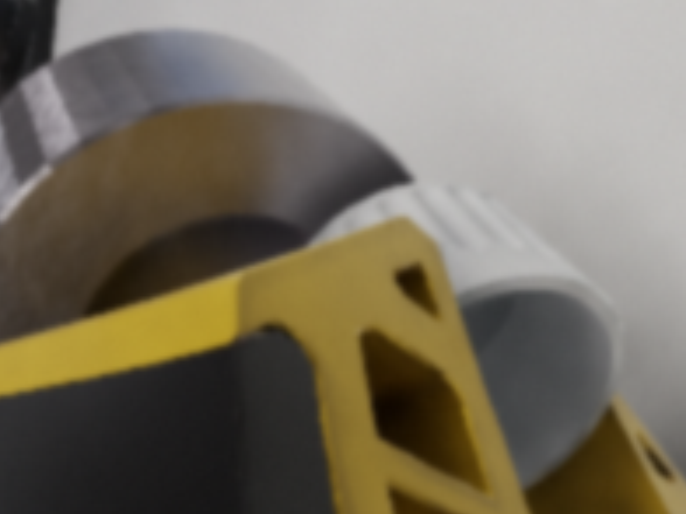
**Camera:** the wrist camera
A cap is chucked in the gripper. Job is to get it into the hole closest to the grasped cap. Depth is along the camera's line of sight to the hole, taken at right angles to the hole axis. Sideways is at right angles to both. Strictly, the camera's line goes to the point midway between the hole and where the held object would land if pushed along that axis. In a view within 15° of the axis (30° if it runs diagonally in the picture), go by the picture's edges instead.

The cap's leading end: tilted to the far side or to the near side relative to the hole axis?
Far side
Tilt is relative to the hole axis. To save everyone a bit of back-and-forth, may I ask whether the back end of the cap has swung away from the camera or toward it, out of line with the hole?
Toward
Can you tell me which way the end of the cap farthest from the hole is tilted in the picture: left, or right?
Left
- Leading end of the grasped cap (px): [406, 293]
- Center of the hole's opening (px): [218, 340]
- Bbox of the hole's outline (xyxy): [76, 213, 346, 448]
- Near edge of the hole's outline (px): [136, 247]
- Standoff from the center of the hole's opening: 4 mm
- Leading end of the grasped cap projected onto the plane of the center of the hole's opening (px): [388, 274]
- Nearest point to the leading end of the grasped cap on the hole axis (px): [232, 363]
